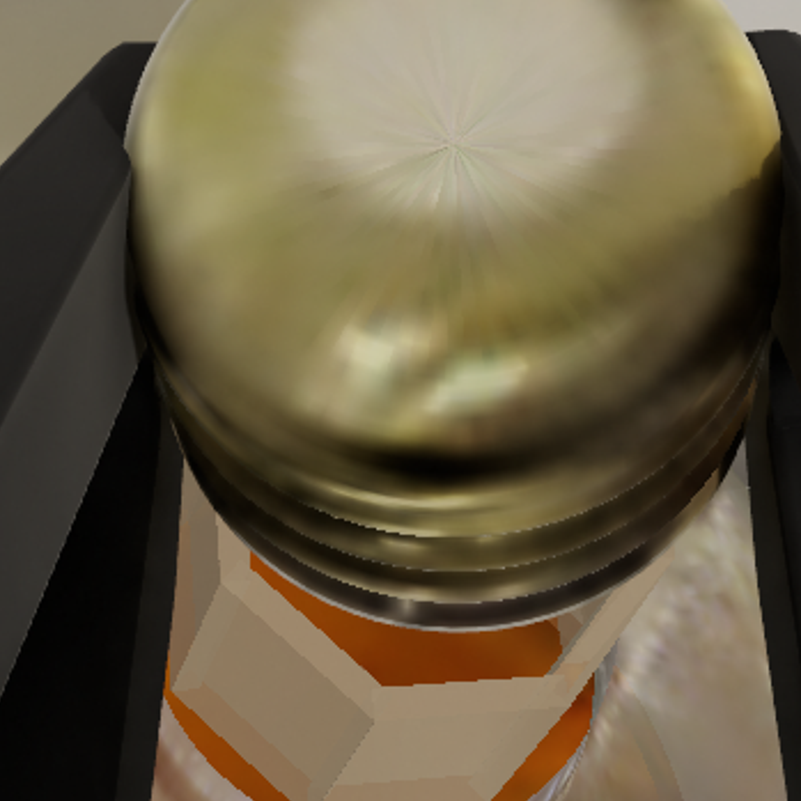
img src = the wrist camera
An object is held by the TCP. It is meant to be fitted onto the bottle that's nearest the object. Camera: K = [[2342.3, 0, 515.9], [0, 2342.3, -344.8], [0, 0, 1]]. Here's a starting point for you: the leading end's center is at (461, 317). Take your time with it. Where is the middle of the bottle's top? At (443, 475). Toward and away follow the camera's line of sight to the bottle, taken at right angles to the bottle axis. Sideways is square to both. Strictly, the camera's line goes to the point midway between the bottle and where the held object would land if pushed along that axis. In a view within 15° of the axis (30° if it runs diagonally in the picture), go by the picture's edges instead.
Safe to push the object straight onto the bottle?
Not yet. Swing the object's rear end 9° right and 11° to the far side, pivoting on its leading end. Shift the object 2.9 mm right and 5.1 mm to the near side. Then slide it straight on.
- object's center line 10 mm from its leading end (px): (463, 234)
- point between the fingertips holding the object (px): (460, 132)
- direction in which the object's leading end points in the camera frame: [-0.03, 0.59, 0.80]
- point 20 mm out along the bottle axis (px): (558, 282)
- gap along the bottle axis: 4.5 mm
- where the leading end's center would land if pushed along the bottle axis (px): (439, 357)
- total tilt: 15°
